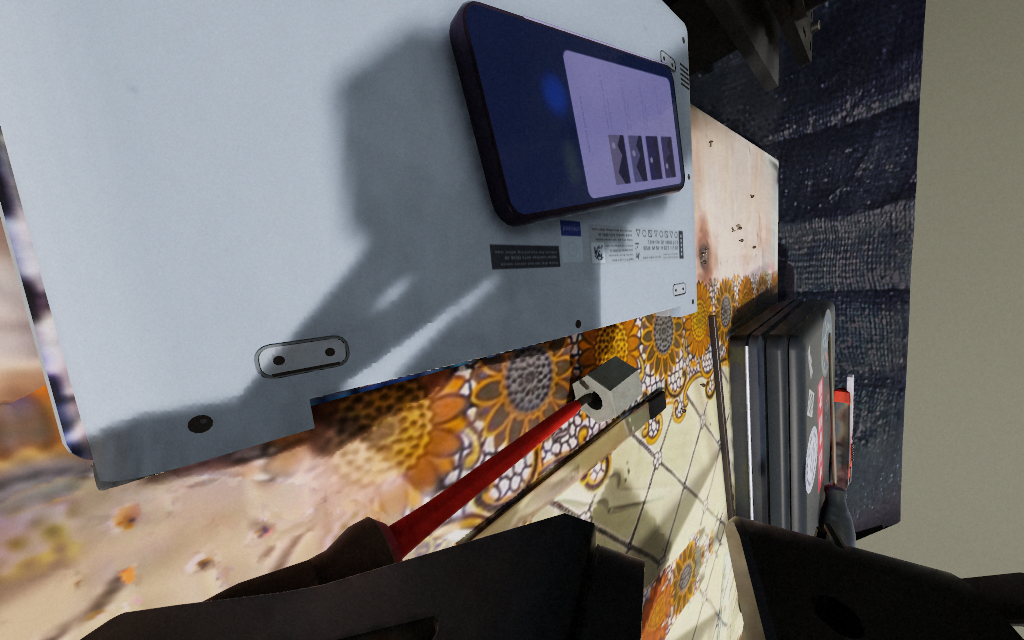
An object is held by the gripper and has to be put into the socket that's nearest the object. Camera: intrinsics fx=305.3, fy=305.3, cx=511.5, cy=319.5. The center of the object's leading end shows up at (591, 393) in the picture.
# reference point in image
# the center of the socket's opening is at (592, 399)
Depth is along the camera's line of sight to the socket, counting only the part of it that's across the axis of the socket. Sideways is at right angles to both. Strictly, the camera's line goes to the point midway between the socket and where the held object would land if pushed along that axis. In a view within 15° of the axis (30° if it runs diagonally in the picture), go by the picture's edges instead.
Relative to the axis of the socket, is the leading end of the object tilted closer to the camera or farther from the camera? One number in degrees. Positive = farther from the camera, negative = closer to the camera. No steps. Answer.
+10
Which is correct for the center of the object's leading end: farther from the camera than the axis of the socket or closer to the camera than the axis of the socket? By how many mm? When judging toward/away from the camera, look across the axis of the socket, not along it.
2.4 mm closer
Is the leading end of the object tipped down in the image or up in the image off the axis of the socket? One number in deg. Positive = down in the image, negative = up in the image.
+1
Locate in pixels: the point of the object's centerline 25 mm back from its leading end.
(563, 413)
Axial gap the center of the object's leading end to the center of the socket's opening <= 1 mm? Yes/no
Yes
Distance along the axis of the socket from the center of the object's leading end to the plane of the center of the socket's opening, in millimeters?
0.3 mm
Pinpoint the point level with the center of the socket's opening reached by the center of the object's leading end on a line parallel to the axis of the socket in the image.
(592, 393)
